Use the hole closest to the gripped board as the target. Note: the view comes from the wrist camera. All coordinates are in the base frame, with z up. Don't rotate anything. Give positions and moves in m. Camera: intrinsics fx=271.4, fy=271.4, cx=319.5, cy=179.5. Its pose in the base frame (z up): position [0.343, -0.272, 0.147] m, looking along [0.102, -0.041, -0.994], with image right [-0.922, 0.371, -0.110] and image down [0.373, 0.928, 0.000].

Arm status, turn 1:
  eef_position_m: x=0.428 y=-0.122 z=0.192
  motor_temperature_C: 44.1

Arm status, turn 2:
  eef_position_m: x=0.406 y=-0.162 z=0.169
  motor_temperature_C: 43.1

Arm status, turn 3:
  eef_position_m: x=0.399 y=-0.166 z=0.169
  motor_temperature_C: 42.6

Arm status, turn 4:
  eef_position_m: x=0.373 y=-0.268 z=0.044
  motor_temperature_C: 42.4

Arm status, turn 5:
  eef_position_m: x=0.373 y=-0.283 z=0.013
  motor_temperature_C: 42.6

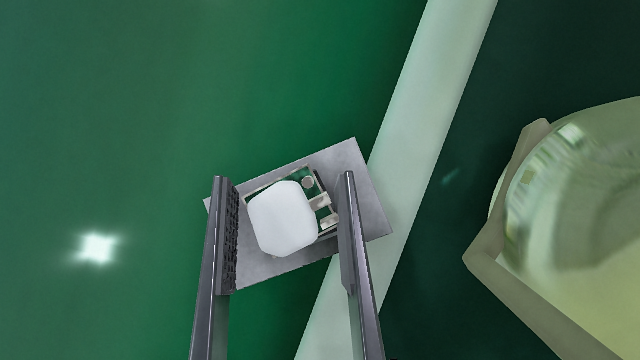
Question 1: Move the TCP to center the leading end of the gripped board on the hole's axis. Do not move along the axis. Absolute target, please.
x=0.374 y=-0.280 z=0.013

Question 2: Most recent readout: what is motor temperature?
42.6 C
